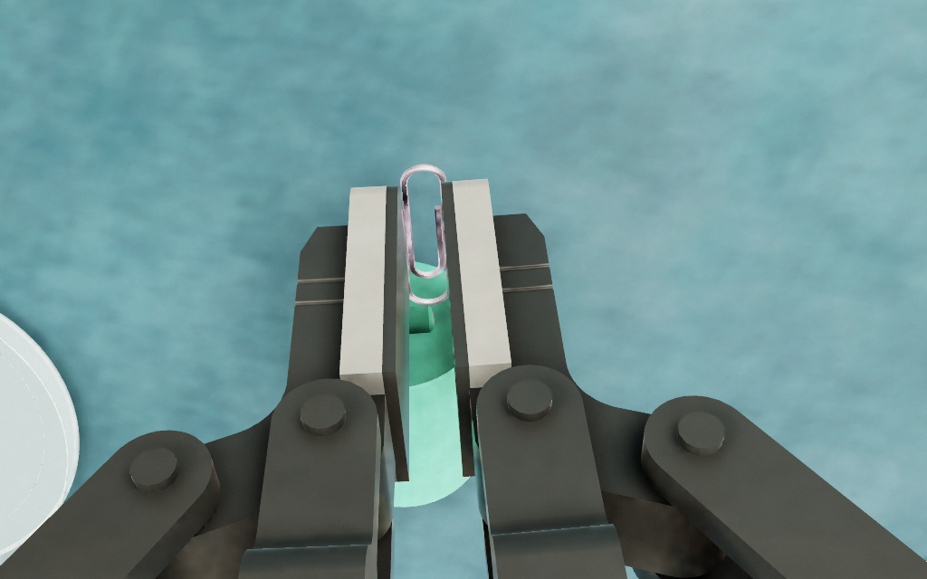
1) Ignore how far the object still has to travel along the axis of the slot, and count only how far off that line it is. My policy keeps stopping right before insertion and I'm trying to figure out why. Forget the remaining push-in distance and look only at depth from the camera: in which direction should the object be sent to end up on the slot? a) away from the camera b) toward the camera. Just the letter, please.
b
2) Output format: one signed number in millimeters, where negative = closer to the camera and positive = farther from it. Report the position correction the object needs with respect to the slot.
-1.7
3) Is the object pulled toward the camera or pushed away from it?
pushed
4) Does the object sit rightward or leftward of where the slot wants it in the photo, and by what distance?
Rightward, 5.8 mm
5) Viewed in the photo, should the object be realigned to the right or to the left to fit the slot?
Left
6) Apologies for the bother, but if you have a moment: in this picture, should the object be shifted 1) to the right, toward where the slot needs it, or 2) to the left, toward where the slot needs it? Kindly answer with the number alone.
2
